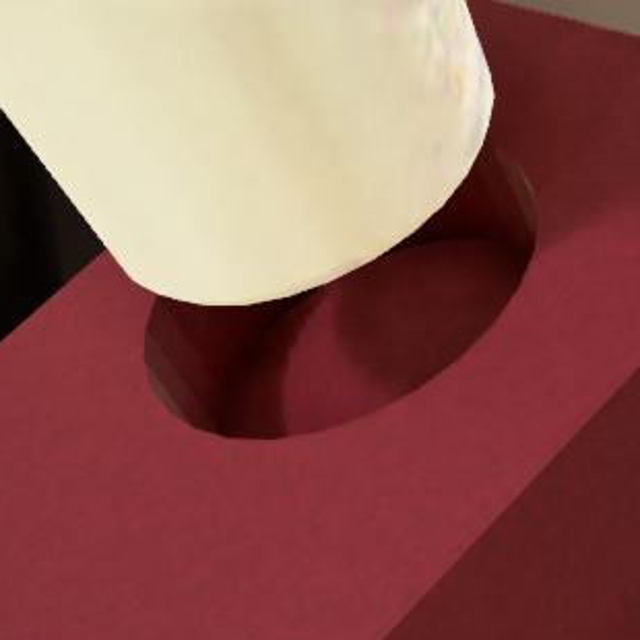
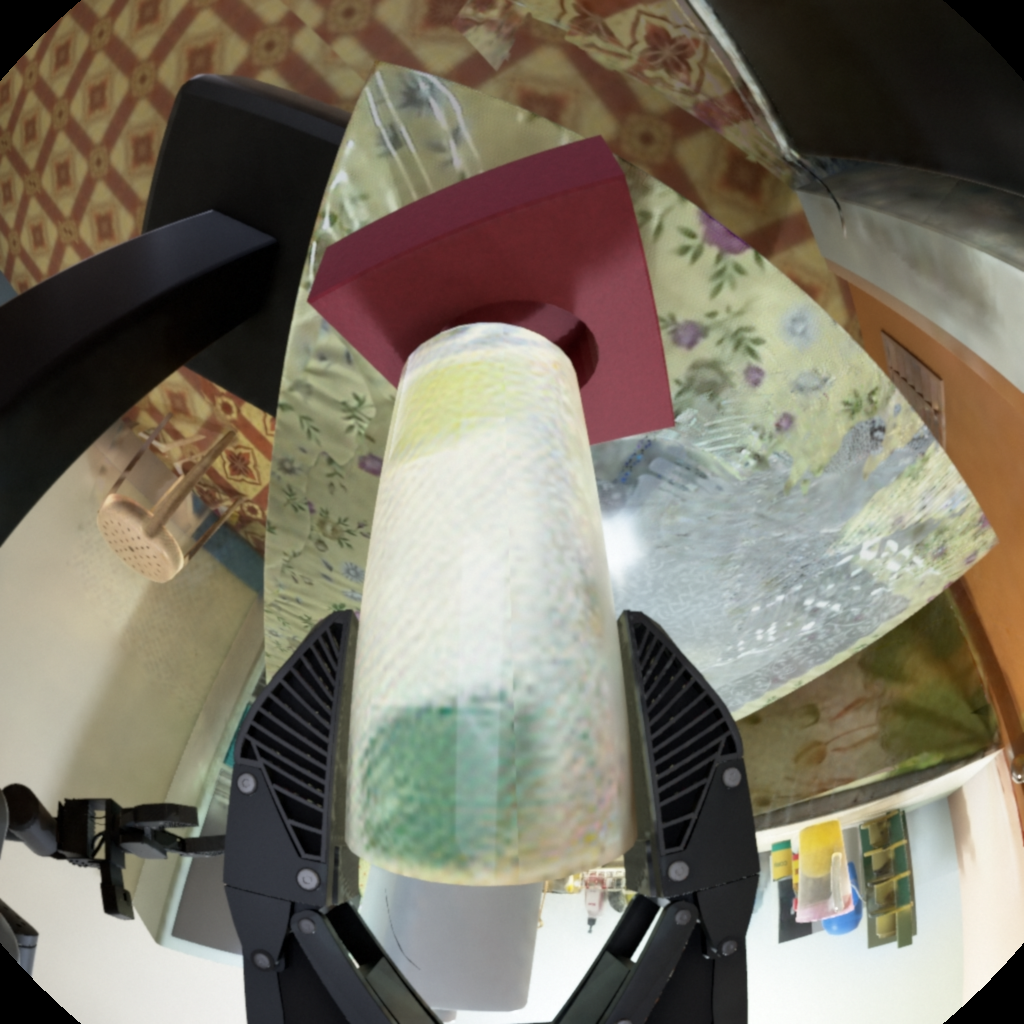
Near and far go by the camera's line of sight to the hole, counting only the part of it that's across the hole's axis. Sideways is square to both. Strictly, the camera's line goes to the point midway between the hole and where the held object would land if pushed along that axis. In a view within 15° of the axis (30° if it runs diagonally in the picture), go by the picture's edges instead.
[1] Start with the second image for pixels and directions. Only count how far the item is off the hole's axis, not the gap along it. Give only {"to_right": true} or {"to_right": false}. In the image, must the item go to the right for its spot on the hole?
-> {"to_right": true}

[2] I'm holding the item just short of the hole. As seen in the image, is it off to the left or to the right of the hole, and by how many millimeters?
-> To the left, 8.7 mm

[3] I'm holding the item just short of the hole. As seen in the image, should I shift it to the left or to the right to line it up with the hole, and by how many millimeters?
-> To the right, 8.7 mm

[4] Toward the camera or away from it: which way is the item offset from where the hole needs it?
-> Toward

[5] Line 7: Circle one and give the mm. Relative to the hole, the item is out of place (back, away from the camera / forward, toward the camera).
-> Forward, toward the camera, 3.8 mm

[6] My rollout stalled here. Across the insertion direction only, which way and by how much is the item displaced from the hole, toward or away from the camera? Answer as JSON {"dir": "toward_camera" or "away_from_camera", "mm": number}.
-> {"dir": "toward_camera", "mm": 3.8}

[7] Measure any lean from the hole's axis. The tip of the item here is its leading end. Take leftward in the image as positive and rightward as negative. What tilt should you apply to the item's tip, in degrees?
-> 2°

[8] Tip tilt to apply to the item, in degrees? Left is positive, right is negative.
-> +2°
